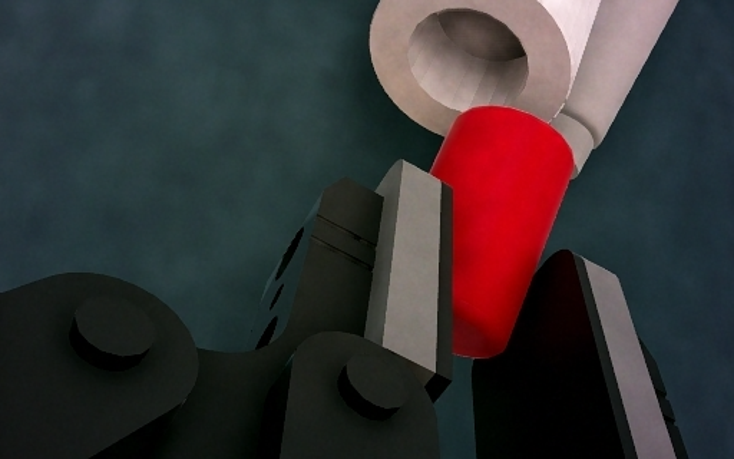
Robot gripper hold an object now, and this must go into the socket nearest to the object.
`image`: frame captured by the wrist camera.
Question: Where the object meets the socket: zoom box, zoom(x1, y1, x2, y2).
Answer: zoom(284, 0, 734, 450)
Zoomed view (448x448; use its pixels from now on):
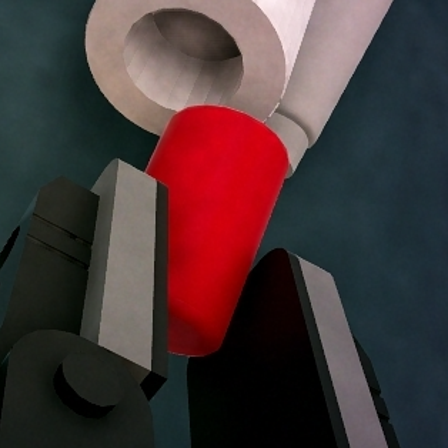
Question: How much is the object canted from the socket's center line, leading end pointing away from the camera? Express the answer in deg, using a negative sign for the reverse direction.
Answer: -17
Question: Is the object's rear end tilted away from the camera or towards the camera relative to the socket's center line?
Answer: Away
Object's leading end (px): (229, 141)
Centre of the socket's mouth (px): (182, 62)
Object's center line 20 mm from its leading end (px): (177, 265)
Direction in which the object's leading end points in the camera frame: [0.40, -0.83, 0.39]
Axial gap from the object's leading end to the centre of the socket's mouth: 13.3 mm
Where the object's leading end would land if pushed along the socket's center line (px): (250, 85)
